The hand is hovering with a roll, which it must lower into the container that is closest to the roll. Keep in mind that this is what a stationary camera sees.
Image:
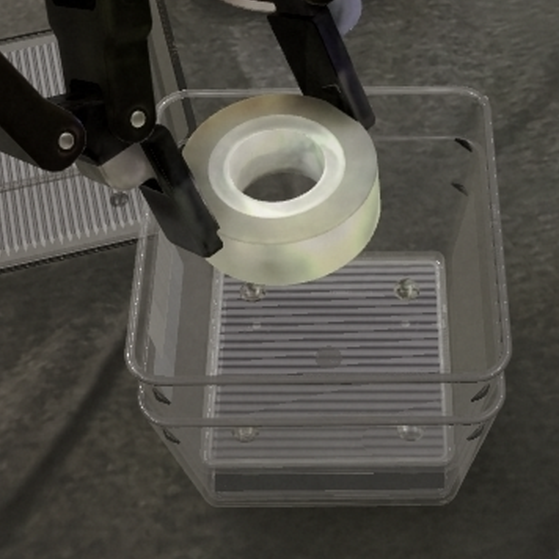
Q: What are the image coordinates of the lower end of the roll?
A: [283, 208]
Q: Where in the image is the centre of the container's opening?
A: [319, 221]
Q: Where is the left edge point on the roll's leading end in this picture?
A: [187, 218]
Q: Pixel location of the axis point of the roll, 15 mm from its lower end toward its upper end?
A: [278, 173]
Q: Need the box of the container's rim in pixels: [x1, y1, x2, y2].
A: [130, 89, 505, 376]
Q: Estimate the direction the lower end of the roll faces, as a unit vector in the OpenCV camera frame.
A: [0.06, 0.67, 0.74]
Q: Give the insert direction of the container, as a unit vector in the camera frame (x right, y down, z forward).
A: [0.03, 0.63, 0.77]
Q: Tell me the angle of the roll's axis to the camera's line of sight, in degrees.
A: 40 degrees
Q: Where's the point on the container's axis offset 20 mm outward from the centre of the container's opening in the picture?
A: [316, 177]
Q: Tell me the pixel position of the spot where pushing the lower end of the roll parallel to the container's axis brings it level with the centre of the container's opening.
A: [284, 212]
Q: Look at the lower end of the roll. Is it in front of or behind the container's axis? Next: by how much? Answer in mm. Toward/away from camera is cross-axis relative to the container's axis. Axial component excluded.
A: Behind, 4 mm
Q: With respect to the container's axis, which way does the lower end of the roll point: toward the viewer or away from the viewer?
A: Toward
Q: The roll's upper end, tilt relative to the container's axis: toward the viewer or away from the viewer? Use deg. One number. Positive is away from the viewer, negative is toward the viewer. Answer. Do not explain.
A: 3
